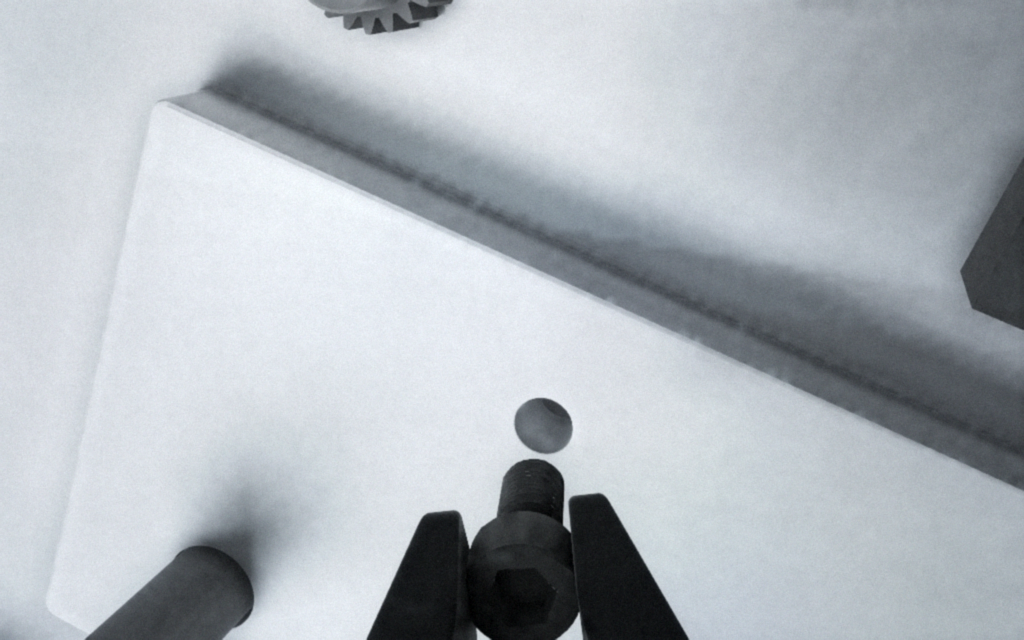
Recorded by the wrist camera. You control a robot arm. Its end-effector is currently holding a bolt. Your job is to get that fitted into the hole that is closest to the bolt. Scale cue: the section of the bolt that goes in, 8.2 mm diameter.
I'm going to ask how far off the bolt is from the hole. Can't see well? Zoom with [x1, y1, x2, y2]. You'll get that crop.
[380, 350, 660, 630]
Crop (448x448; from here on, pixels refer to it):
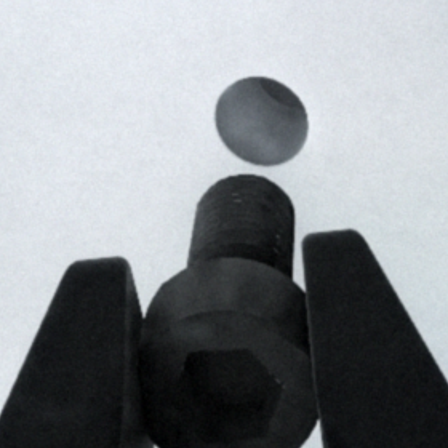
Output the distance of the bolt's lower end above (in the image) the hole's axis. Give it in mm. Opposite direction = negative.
1.8
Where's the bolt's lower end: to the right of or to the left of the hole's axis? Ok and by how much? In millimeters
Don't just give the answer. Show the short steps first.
Leading end at (245, 216), hole at (261, 121)
Gap along the axis ≈ 22.4 mm
Pushed straight in, it lands at (309, 110)
Its miss has a component of 48.8 px to the right
Scale that way ≈ 10.36 px/mm
Offset = 48.8 / 10.36 = 4.7 mm
Answer: right, 4.7 mm
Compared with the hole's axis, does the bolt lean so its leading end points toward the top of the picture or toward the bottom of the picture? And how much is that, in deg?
down, 3 degrees
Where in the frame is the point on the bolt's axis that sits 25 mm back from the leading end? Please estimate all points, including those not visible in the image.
(228, 371)
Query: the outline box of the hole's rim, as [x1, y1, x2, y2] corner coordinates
[215, 77, 307, 165]
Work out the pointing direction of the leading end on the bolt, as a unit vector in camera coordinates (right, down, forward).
[0.06, -0.27, 0.96]
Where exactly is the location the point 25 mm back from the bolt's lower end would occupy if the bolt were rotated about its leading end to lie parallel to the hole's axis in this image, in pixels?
(147, 379)
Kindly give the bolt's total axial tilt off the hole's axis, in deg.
13 degrees
